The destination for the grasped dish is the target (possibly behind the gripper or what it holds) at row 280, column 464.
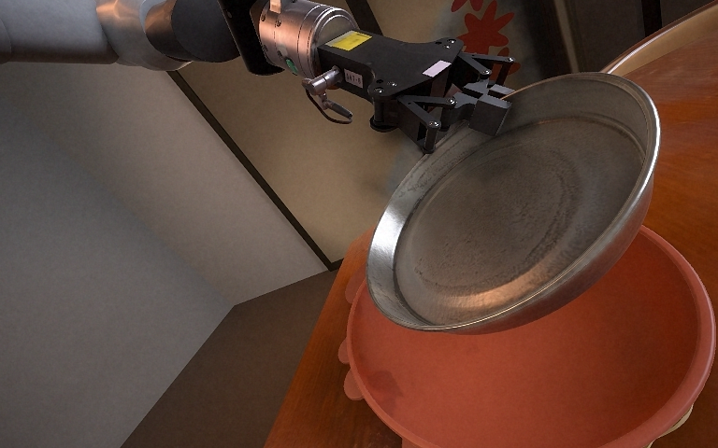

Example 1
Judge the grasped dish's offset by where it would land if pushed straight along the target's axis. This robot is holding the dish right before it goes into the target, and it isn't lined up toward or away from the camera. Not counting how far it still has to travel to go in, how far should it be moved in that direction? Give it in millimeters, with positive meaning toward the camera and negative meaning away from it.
+16.7 mm
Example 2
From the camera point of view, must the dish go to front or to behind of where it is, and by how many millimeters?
To front, 16.7 mm
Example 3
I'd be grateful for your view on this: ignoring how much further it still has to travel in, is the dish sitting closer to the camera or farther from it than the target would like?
farther
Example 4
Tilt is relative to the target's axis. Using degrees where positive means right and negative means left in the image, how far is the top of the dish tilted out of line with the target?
-18°
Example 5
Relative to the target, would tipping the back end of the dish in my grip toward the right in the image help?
Yes
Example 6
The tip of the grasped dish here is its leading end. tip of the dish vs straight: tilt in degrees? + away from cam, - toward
+7°
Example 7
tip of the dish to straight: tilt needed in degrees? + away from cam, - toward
-7°
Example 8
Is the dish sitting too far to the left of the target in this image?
No
